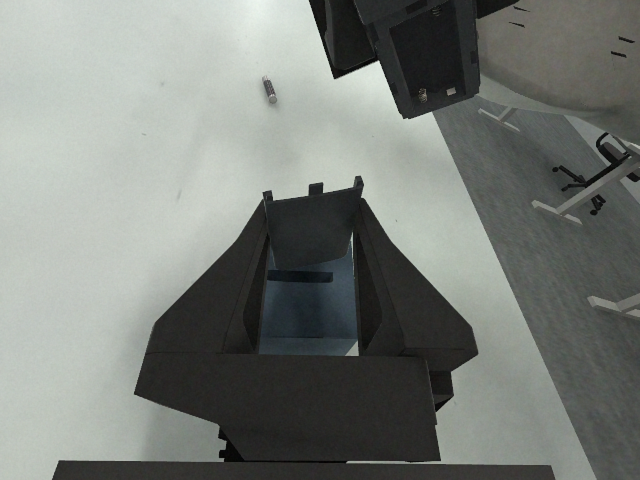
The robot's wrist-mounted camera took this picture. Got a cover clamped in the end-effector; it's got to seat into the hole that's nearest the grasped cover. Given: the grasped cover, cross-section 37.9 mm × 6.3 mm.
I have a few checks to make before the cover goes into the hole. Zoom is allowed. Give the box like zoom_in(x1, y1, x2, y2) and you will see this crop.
zoom_in(240, 140, 410, 310)
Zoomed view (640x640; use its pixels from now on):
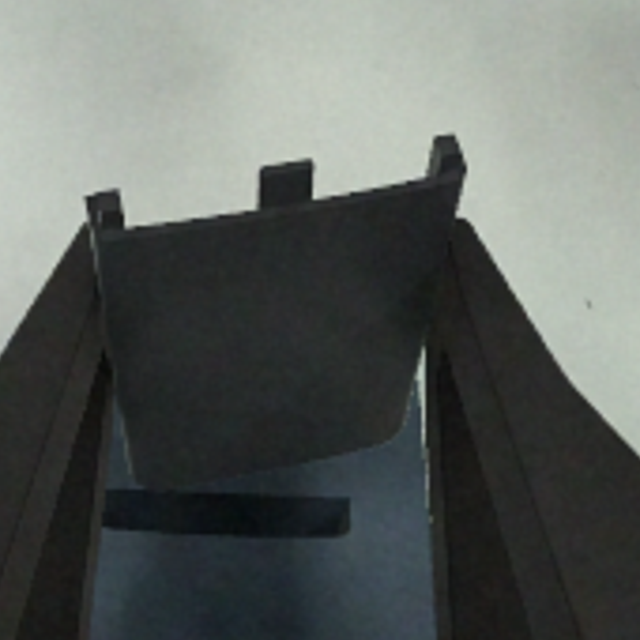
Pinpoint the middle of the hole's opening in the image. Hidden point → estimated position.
(220, 514)
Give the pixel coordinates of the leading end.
(267, 455)
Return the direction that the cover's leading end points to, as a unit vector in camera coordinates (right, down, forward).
[-0.05, 0.51, 0.86]
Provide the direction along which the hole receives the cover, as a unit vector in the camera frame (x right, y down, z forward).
[-0.13, 0.52, 0.84]
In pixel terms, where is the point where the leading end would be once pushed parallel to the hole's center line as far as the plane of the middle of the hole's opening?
(256, 503)
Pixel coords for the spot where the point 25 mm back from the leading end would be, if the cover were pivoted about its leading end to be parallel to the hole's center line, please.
(289, 357)
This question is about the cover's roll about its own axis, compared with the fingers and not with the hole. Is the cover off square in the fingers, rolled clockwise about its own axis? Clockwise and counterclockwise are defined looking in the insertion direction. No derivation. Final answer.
No
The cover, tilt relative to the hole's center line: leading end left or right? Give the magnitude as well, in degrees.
4.4 deg right
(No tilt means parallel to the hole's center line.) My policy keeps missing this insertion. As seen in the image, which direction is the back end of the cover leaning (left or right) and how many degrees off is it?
Left, 4.4 degrees
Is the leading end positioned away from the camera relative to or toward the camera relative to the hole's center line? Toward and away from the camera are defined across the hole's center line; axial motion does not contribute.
Away
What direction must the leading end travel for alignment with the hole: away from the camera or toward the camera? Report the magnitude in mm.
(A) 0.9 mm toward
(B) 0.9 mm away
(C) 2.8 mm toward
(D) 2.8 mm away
C
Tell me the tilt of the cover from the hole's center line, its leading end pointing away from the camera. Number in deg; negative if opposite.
1.8
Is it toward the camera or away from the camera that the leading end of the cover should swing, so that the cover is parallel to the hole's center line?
Toward
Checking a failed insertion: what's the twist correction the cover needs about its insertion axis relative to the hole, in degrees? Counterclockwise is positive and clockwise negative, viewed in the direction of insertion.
-13.4°
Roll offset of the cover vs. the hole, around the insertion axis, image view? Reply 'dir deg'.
ccw 13.4
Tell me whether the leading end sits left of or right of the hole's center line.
Right
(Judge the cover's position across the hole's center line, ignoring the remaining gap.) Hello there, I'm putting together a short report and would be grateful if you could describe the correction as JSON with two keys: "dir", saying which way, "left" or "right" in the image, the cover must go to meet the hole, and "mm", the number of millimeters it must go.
{"dir": "left", "mm": 4.9}
